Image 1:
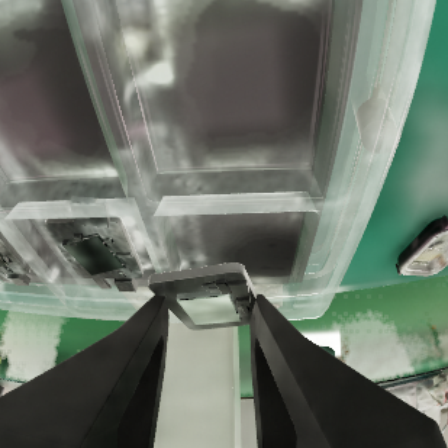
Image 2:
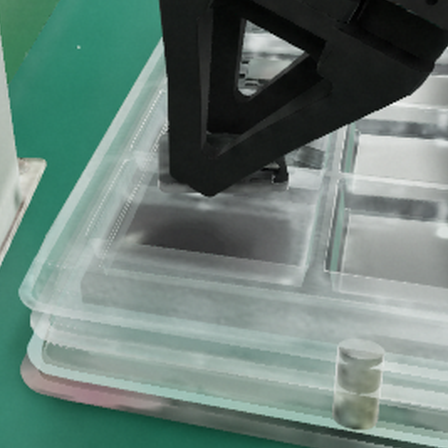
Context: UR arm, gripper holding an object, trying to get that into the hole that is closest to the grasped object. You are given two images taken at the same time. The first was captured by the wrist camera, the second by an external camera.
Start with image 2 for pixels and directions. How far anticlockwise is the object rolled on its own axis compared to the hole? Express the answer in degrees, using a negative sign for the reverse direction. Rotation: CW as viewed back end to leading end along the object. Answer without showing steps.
14
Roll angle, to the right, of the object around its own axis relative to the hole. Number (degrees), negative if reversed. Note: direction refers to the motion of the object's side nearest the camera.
14
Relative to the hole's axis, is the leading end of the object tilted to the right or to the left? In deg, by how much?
left, 1°
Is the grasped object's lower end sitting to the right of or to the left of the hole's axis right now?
right
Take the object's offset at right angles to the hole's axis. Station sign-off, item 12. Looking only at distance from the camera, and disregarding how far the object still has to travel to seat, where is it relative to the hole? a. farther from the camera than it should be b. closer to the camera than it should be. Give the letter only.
a
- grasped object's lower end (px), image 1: (212, 297)
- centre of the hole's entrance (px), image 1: (238, 273)
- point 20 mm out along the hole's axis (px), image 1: (239, 328)
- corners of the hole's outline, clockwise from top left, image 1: (154, 217), (320, 211), (292, 308), (184, 311)
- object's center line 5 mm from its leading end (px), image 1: (211, 311)
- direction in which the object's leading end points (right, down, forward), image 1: [0.03, -0.74, 0.67]
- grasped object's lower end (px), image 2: (220, 166)
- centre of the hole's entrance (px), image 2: (209, 207)
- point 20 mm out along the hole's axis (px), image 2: (210, 151)
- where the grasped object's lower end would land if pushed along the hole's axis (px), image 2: (220, 192)
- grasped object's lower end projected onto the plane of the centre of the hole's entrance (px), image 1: (212, 272)
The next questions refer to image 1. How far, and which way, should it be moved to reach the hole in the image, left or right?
9 mm right
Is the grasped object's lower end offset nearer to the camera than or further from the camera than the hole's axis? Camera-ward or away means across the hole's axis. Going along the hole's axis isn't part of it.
nearer
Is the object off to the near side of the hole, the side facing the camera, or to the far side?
near
